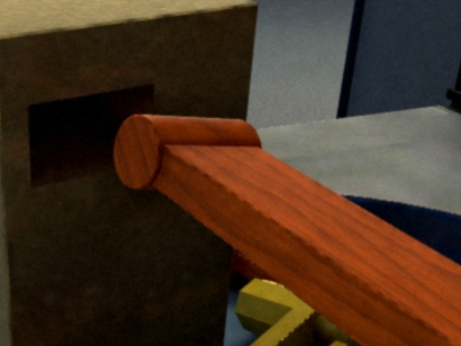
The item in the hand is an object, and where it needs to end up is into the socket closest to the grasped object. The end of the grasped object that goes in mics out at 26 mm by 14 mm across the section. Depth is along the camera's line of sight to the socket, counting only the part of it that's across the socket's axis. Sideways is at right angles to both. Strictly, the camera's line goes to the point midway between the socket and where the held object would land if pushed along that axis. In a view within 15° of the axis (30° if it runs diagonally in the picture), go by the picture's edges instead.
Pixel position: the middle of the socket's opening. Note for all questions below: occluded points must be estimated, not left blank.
(93, 135)
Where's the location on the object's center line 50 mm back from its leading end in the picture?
(363, 269)
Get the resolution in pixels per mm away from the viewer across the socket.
3.6
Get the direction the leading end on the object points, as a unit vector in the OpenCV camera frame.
[-0.46, -0.45, 0.76]
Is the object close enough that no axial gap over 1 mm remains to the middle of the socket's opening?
No
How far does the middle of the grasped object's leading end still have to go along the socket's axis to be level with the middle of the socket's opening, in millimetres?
21.3 mm
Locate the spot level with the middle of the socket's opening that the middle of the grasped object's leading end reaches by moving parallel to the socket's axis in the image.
(114, 108)
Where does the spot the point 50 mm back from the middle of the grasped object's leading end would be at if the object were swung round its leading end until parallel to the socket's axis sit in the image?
(359, 249)
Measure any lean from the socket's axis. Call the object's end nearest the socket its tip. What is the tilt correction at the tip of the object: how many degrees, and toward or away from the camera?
5° away from the camera
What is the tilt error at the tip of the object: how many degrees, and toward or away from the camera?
5° toward the camera
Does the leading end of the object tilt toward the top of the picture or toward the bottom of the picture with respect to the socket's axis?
Up
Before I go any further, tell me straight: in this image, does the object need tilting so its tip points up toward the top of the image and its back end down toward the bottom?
No
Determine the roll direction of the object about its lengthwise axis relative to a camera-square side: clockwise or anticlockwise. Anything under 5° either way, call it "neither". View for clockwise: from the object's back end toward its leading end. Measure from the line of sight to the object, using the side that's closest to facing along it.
Anticlockwise
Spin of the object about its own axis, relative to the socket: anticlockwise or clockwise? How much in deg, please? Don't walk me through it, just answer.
Clockwise, 13°
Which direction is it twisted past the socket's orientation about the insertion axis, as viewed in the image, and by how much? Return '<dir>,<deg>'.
clockwise,13
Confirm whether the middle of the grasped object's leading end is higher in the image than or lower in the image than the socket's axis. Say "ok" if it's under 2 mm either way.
Higher
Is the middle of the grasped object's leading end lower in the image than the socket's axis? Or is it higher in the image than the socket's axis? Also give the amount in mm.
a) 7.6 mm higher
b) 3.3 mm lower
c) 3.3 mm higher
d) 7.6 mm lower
a
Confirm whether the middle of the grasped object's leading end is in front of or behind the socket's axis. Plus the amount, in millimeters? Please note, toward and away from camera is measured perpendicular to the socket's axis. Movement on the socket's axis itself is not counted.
Behind, 1.1 mm
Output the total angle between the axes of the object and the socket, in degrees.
5°
